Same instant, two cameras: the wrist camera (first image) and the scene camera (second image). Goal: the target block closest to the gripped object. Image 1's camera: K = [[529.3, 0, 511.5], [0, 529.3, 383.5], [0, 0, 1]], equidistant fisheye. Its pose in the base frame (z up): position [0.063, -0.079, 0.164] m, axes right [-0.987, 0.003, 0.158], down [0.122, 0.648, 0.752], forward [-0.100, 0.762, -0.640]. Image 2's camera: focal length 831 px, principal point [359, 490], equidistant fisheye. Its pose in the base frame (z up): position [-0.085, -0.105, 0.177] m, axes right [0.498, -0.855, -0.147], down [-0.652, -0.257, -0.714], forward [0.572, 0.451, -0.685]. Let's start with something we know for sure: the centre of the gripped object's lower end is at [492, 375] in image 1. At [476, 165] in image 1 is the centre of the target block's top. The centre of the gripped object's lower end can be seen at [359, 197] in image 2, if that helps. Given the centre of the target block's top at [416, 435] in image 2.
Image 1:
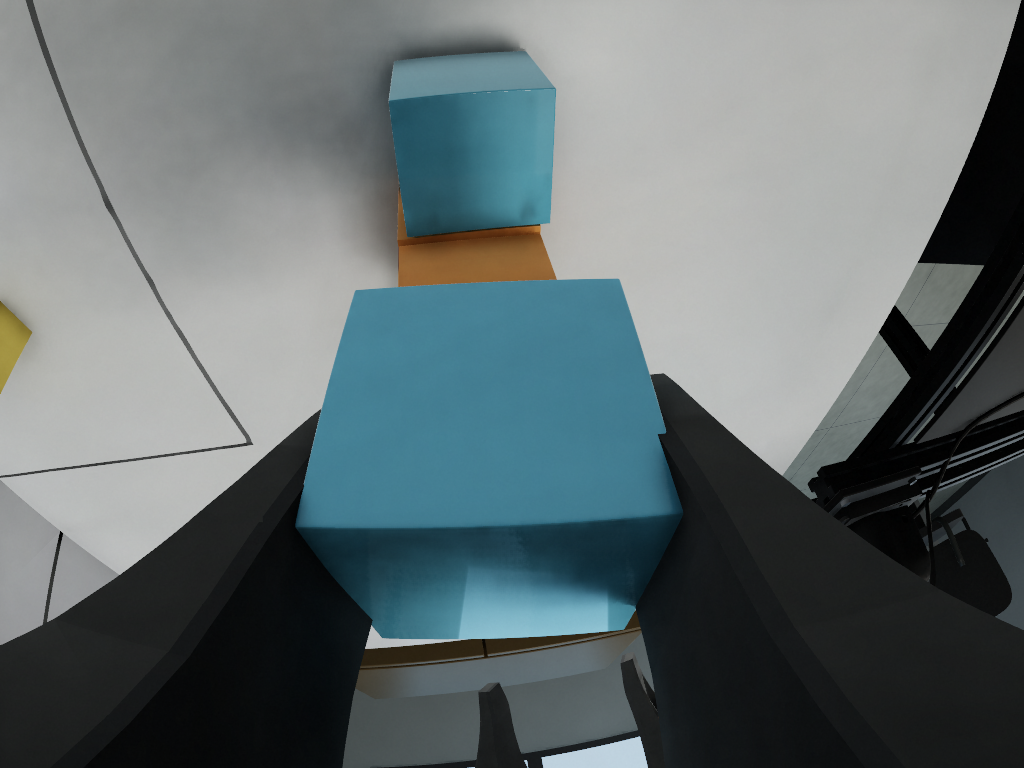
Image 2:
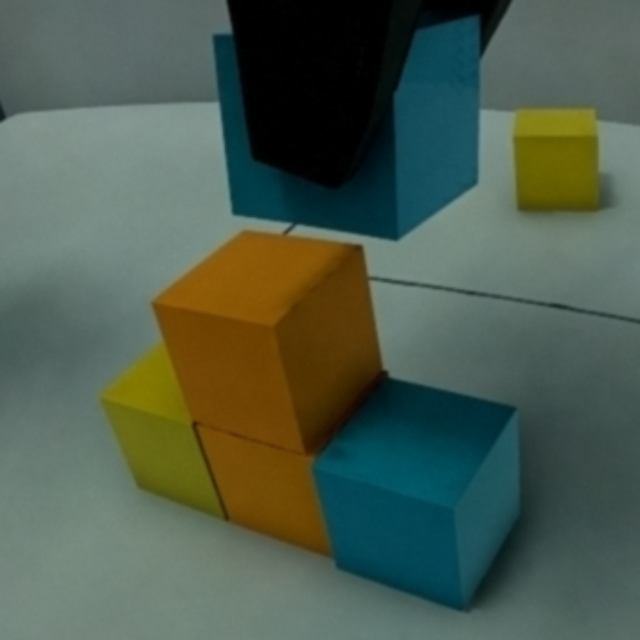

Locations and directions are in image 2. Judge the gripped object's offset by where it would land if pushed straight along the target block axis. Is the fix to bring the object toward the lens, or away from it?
Toward the lens, 8.5 mm.
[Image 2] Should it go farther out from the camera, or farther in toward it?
Farther in toward the camera, 8.5 mm.
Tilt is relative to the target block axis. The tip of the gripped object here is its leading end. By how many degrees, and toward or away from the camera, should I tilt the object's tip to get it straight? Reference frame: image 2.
4 degrees, away from the camera.
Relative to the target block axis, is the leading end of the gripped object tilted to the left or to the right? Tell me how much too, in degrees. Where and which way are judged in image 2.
6 degrees left
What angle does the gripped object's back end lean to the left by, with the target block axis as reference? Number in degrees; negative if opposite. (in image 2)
-6
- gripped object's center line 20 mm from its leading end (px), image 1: [494, 472]
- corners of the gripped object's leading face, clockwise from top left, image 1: [354, 289], [619, 277], [595, 440], [399, 448]
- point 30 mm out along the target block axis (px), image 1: [491, 226]
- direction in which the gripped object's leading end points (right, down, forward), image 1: [-0.04, -0.73, 0.69]
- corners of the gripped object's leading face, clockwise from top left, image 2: [231, 215], [329, 163], [478, 184], [397, 242]
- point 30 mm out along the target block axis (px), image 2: [402, 337]
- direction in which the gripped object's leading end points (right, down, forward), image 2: [0.04, 0.77, 0.63]
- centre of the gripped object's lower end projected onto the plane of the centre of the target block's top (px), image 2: [394, 417]
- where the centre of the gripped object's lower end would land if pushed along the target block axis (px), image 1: [460, 196]
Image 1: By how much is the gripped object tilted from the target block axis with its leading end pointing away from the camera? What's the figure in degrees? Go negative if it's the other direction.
4
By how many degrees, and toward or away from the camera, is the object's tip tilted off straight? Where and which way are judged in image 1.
4 degrees, away from the camera.
